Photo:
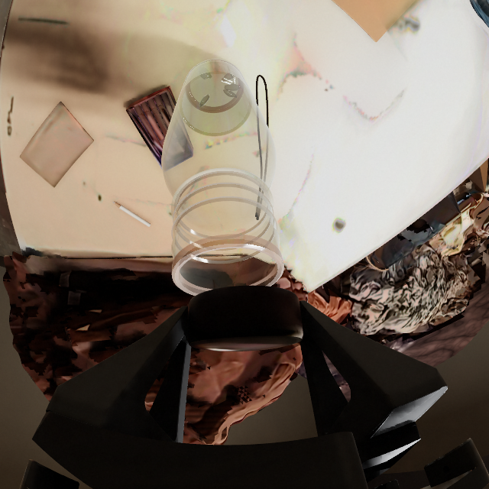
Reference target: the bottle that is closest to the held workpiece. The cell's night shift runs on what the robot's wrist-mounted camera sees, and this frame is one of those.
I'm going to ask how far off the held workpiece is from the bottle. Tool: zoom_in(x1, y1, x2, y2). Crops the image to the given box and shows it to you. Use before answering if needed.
zoom_in(150, 220, 340, 410)
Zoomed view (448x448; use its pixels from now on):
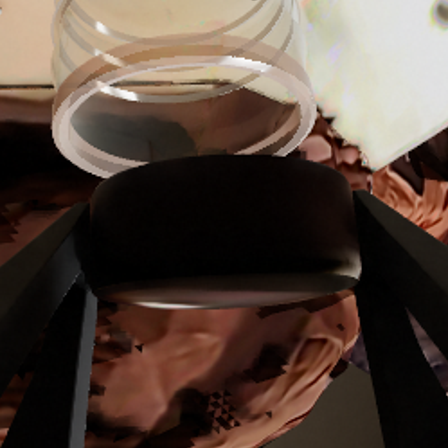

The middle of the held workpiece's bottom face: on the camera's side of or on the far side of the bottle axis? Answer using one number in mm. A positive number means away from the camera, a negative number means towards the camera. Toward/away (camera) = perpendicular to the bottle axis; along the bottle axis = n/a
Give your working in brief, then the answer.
Leading end at (221, 200), bottle at (185, 136)
Gap along the axis ≈ 3.6 mm
Pushed straight on, it lands at (219, 184)
Its miss has a component of 50.9 px away from the camera
Scale that way ≈ 2.18 px/mm
Offset = 50.9 / 2.18 = 23.3 mm
Final answer: +23.3

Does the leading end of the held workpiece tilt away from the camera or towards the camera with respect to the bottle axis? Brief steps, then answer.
Leading end at (221, 200)
20 mm back along its center line: (225, 295)
If it were straight, that would be at (233, 293)
The difference has a component of 1.4 px away from the camera
At about 0.98 px/mm, that's 1.4 / 0.98 = 1.4 mm
Its rear end leans asin(1.4 / 20) = 4° that way, so its leading end points towards the camera
Final answer: towards

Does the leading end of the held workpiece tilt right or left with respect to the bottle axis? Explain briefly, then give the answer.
Leading end at (221, 200)
20 mm back along its center line: (225, 295)
If it were straight, that would be at (233, 293)
The difference has a component of 7.4 px left
At about 5.11 px/mm, that's 7.4 / 5.11 = 1.4 mm
Its rear end leans asin(1.4 / 20) = 4° that way, so its leading end points right
Final answer: right
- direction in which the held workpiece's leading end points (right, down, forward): [-0.05, -0.85, 0.52]
